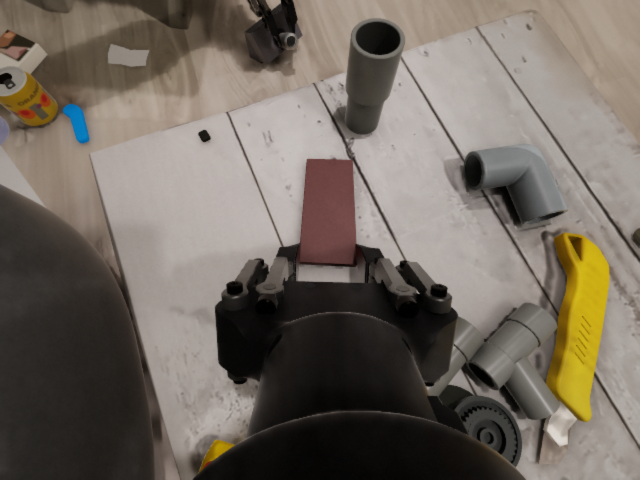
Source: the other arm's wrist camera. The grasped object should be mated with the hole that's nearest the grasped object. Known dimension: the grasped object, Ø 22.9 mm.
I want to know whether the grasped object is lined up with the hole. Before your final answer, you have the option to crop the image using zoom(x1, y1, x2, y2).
zoom(220, 0, 320, 100)
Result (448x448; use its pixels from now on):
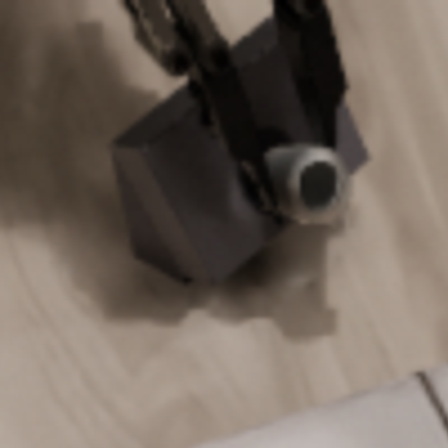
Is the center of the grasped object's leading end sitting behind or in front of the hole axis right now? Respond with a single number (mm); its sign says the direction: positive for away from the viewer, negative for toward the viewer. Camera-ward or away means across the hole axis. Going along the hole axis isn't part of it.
-2.2
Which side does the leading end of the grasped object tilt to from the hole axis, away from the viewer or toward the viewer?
away
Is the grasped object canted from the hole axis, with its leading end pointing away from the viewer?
yes
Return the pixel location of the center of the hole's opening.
(270, 171)
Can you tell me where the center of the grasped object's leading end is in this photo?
(283, 179)
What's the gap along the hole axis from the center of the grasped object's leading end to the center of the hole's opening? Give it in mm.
Hard to tell at this size: probably 0 to 43 mm. A closer look would settle it.
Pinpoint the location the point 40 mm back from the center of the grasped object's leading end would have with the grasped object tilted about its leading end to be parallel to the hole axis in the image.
(337, 190)
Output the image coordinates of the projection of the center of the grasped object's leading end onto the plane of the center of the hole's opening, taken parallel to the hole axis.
(264, 175)
